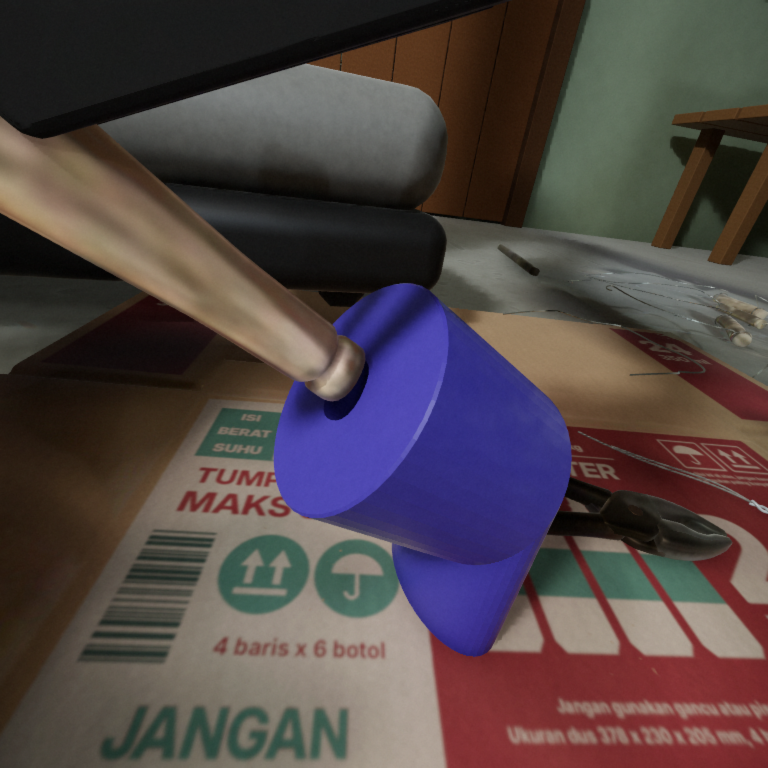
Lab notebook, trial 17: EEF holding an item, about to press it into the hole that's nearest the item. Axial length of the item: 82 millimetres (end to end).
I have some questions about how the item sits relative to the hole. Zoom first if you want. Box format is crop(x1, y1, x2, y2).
crop(10, 150, 370, 510)
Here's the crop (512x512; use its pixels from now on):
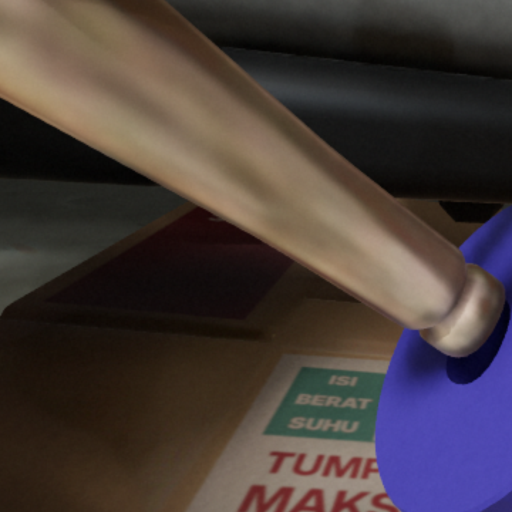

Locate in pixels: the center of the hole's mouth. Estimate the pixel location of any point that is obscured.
(477, 339)

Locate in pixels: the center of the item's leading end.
(473, 317)

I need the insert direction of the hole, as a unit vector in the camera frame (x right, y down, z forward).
[0.70, 0.44, 0.56]

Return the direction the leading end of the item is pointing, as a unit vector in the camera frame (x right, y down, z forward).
[0.59, 0.45, 0.67]

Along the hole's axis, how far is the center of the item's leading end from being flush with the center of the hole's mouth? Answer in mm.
3 mm

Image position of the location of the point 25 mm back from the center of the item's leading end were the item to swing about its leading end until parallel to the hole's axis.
(336, 236)

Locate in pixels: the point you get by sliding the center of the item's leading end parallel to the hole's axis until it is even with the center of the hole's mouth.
(486, 325)

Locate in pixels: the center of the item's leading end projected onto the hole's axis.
(463, 331)

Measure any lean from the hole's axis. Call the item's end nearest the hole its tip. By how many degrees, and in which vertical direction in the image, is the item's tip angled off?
3° down

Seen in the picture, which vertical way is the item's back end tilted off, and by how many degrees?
Up, 3°

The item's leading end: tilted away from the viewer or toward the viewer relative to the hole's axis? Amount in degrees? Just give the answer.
8 deg away

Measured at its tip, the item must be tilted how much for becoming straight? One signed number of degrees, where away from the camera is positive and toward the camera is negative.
-8°

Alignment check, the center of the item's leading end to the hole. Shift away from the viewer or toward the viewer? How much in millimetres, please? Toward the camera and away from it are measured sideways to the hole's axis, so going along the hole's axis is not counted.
0 mm

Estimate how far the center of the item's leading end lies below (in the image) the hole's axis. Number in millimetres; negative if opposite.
-3
